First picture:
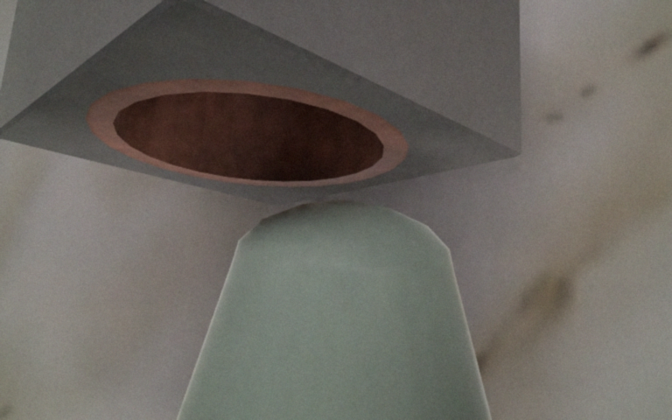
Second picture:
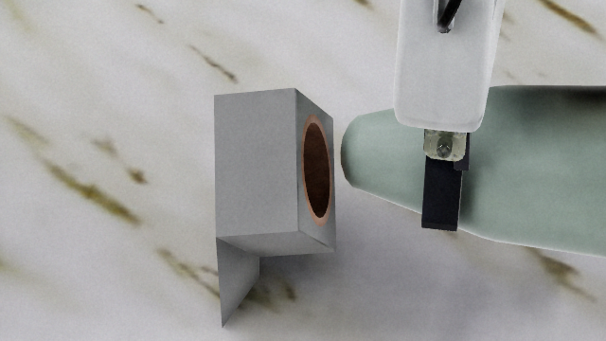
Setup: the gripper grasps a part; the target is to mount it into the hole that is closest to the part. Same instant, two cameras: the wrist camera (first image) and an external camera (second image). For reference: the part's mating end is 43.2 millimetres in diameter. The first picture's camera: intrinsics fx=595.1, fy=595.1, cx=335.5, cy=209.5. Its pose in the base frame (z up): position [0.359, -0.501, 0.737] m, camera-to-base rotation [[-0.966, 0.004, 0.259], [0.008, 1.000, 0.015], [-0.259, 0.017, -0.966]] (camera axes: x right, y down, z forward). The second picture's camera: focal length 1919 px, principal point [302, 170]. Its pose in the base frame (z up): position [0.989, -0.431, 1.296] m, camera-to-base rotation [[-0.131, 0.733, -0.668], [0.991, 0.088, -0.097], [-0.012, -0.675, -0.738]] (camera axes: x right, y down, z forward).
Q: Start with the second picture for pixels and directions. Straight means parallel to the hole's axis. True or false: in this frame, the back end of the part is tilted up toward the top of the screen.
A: False

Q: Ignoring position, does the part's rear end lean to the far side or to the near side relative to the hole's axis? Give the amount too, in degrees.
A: Far side, 5 degrees

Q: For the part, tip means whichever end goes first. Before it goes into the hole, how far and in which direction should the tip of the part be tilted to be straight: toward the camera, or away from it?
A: 5° away from the camera

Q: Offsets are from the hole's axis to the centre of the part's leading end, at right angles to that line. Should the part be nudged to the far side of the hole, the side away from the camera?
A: No

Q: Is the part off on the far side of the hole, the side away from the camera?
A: Yes
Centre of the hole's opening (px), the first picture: [252, 146]
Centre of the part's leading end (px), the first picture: [347, 200]
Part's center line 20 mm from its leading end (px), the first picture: [340, 322]
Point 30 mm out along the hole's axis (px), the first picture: [236, 327]
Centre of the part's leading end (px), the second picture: [341, 150]
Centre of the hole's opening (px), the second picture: [316, 170]
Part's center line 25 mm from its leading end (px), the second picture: [394, 154]
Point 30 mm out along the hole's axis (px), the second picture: [380, 165]
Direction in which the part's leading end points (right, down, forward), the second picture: [-0.98, -0.08, 0.18]
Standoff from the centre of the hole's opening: 9 mm
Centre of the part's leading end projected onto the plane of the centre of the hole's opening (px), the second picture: [323, 151]
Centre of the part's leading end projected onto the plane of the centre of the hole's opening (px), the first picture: [349, 151]

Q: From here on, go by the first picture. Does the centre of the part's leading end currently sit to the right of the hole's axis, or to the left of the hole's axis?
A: Right

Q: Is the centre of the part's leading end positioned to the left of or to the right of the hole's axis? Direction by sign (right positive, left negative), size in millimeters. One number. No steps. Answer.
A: 16
